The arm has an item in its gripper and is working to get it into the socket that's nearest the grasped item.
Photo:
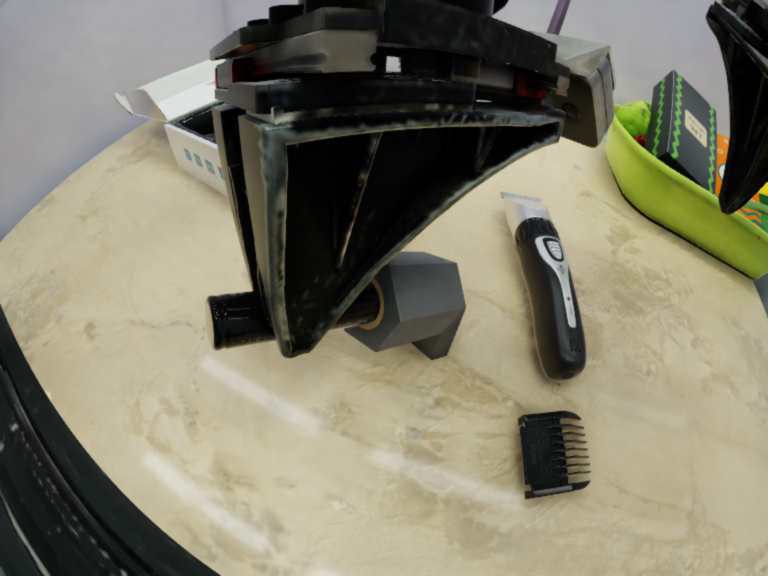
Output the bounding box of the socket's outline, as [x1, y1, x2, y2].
[351, 279, 379, 323]

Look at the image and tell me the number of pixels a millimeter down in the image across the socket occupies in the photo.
2.3

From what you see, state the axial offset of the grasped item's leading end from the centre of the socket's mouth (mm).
2.8

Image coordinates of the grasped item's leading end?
(368, 301)

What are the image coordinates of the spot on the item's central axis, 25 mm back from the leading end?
(317, 308)

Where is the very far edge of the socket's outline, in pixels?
(351, 303)

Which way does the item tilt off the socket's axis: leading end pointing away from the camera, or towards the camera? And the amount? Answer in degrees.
3° towards

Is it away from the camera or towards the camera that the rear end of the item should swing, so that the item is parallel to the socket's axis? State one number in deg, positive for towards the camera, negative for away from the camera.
3

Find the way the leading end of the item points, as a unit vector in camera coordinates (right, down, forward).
[0.76, -0.08, 0.64]

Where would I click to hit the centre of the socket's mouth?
(364, 301)

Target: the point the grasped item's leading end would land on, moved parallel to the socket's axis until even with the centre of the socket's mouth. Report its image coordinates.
(373, 300)

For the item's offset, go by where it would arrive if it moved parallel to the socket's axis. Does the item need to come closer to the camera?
No.

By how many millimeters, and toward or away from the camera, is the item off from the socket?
6.2 mm toward the camera.

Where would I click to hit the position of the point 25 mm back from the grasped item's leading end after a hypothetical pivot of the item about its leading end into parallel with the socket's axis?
(318, 308)

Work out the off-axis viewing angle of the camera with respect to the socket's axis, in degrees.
51
